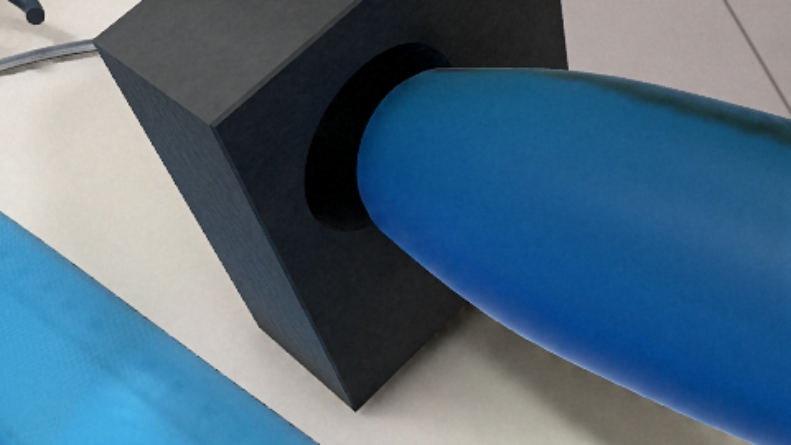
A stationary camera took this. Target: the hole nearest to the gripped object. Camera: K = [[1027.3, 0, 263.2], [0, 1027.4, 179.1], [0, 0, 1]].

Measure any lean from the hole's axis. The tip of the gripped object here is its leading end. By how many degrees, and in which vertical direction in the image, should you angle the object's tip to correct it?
8° up

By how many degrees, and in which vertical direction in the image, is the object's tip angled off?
8° down

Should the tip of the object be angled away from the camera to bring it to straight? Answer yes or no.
no

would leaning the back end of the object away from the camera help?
yes

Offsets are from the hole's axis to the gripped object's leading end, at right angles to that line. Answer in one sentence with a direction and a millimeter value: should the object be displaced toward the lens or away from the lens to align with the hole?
It should be displaced 5 mm toward the lens.

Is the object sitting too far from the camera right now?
Yes
